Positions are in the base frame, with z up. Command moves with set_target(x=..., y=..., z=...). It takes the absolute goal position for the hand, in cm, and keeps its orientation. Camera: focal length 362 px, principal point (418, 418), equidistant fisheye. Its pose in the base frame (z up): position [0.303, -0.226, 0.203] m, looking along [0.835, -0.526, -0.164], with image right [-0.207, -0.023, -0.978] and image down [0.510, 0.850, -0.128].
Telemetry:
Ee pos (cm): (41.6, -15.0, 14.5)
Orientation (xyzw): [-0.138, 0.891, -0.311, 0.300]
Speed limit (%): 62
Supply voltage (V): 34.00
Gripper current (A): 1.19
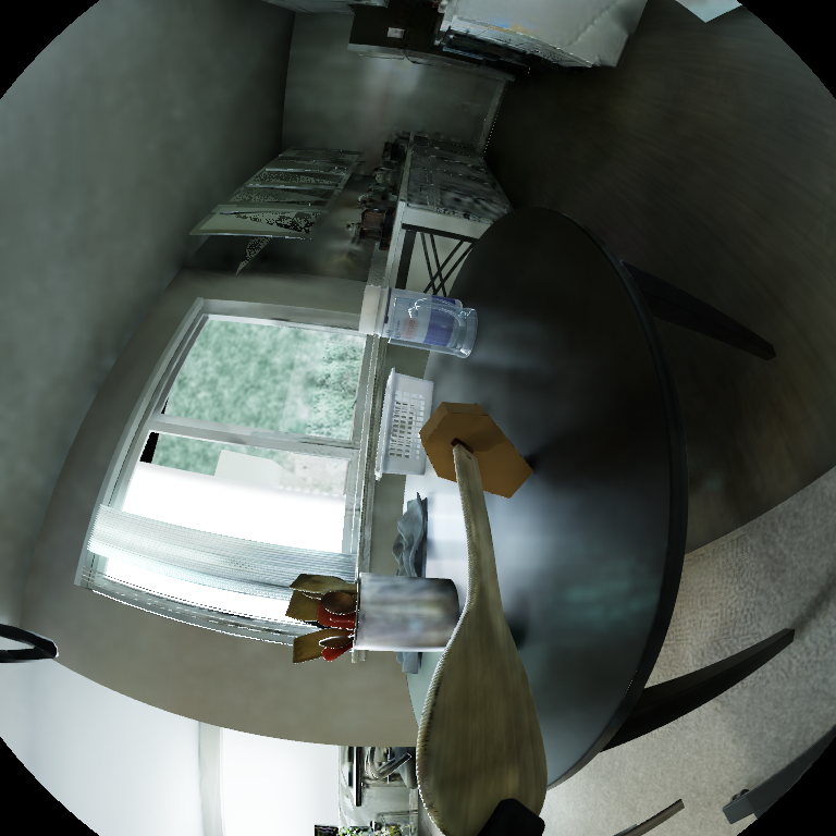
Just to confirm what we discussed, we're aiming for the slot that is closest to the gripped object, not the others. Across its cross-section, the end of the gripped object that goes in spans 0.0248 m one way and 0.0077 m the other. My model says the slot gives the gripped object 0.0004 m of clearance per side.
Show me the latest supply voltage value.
34.00 V

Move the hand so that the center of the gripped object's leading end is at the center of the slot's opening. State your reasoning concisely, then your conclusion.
Now at (41.6, -15.0, 14.5)
Move by (0.3, -0.8, 0.1)
x: 41.6 + 0.3 = 41.9
y: -15.0 - 0.8 = -15.8
z: 14.5 + 0.1 = 14.6
So: set_target(x=41.9, y=-15.8, z=14.6)
